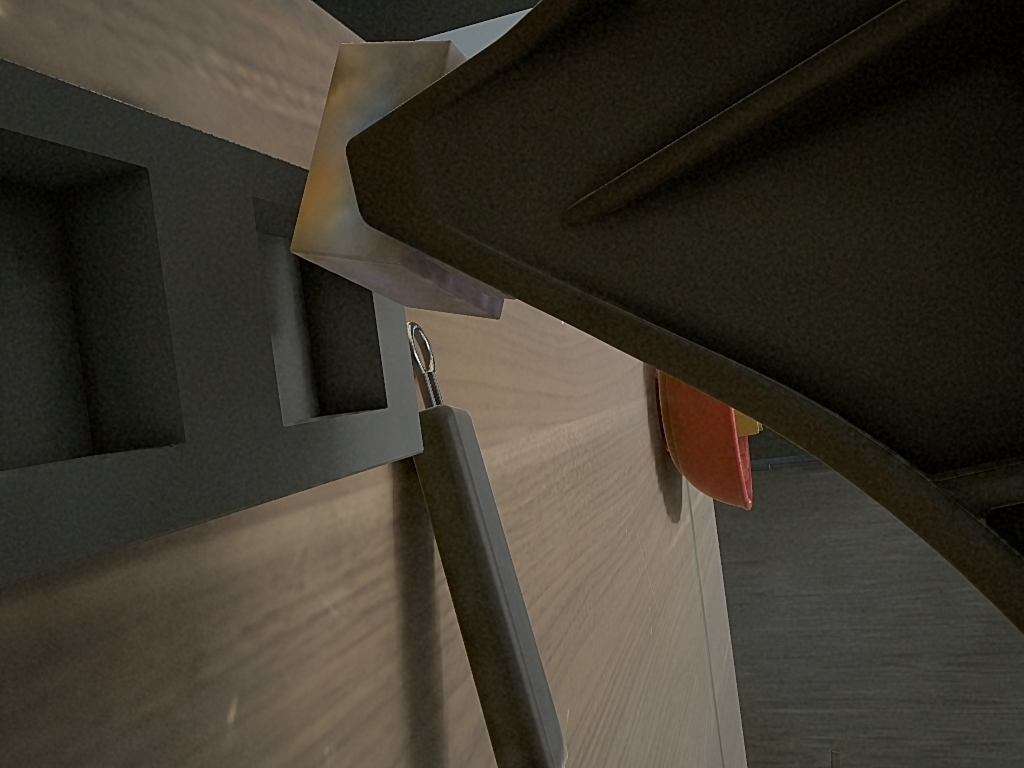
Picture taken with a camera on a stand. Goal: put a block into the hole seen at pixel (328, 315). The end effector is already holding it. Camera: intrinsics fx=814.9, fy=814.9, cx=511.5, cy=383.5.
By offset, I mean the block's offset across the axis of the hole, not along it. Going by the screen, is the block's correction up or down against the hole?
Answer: The correction is down on the screen.
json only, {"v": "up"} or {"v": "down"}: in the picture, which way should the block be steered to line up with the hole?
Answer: {"v": "down"}
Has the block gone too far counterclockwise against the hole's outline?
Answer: No
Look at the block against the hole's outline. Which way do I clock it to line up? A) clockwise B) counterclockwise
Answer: B
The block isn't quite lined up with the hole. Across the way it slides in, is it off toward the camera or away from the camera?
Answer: away
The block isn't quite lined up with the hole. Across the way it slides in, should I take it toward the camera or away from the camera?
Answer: toward
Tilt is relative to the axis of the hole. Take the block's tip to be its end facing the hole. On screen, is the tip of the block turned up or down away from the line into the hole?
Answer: up
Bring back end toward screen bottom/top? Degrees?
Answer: Toward screen top, 13.6°
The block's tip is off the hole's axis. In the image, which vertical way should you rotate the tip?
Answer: Down
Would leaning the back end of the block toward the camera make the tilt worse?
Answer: Yes
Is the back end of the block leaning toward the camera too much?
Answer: Yes
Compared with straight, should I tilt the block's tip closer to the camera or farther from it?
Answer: Closer to the camera.
